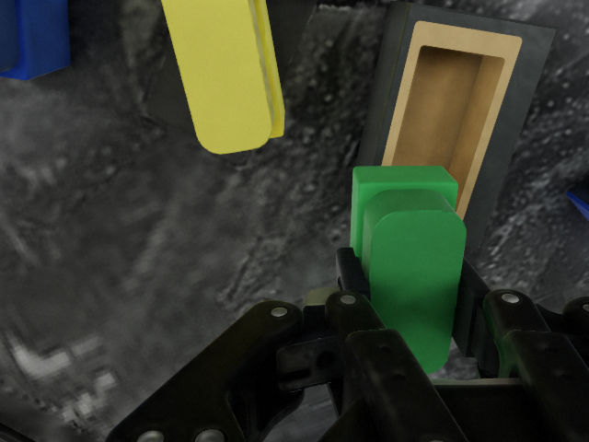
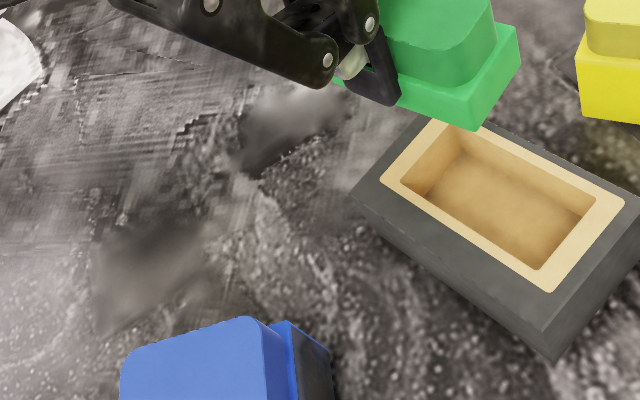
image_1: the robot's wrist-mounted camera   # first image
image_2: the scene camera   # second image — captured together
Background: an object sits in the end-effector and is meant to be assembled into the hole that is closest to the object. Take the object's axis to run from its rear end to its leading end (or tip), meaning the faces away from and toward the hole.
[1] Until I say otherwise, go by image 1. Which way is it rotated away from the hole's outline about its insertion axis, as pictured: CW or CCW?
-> CCW
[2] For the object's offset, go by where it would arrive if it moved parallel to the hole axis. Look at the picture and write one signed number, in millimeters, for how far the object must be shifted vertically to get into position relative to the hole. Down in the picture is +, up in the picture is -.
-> -34.5 mm
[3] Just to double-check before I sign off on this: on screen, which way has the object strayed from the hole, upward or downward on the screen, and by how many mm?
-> Downward, 34.5 mm
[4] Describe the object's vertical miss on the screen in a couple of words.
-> Too far down
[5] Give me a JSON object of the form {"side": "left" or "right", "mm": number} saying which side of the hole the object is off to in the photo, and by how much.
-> {"side": "left", "mm": 20.8}
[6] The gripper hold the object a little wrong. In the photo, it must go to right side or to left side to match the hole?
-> Right side
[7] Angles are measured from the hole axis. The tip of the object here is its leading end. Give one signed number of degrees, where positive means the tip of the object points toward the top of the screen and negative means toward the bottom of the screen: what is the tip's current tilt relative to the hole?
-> -2
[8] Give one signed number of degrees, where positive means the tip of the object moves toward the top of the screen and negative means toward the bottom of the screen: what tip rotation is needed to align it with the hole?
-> 2
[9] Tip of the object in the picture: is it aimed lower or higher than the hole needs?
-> lower
